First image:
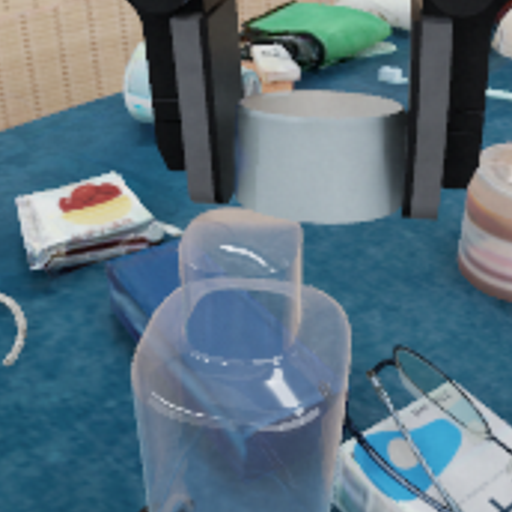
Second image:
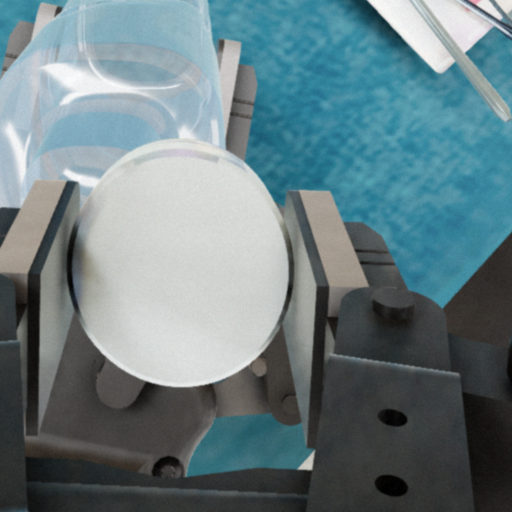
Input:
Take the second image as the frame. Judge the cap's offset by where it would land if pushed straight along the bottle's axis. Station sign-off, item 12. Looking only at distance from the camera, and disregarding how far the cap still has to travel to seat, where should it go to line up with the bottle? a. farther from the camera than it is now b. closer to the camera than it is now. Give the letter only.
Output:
a

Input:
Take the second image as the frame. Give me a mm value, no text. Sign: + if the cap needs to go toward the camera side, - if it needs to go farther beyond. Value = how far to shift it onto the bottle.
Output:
-3

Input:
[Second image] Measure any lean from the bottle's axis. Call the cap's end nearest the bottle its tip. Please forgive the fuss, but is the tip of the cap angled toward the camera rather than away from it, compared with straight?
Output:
No

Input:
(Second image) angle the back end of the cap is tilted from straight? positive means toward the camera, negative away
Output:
+12°

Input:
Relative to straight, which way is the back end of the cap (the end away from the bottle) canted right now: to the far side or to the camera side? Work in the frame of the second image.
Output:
Camera side

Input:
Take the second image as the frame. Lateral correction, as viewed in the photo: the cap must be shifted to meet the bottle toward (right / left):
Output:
Left
